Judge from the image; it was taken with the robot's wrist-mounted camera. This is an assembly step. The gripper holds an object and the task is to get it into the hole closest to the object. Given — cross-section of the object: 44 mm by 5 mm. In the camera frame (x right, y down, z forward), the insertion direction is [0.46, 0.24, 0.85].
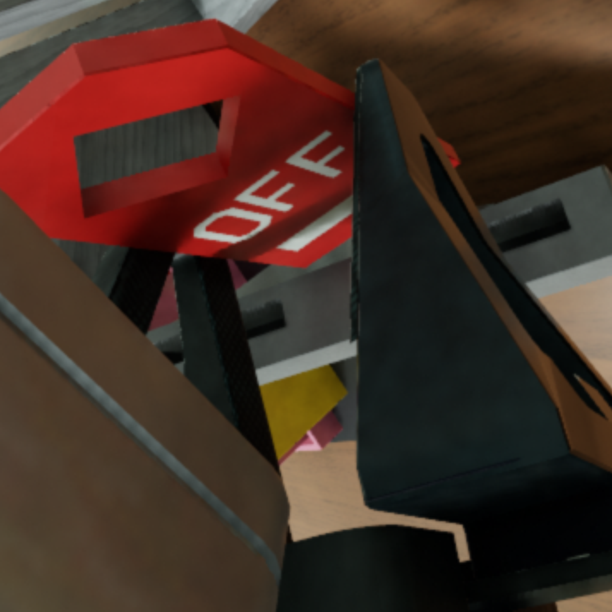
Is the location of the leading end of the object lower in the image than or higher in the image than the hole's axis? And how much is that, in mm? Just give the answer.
higher, 1.4 mm
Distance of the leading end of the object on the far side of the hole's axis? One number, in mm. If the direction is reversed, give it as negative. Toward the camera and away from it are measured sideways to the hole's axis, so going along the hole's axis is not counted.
+21.3
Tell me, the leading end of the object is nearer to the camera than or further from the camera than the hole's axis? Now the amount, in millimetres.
further, 21.3 mm
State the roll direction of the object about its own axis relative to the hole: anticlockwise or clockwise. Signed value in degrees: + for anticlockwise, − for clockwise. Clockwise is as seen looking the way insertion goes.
+13
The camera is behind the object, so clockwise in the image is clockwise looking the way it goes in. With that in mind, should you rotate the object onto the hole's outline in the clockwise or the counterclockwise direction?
Rotate it in the clockwise direction.
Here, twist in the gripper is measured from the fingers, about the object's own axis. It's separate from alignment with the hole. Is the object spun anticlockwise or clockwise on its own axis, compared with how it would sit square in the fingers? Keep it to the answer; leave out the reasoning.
anticlockwise
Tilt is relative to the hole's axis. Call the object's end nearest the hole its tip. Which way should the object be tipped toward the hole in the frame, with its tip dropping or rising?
dropping
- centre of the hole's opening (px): (461, 249)
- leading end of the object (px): (375, 208)
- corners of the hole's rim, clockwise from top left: (363, 267), (560, 197), (571, 229), (371, 297)
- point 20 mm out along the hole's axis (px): (425, 235)
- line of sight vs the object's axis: 28 degrees
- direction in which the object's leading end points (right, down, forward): [0.47, 0.19, 0.86]
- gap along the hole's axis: 2.7 mm
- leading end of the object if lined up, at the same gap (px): (457, 247)
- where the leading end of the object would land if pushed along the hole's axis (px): (380, 210)
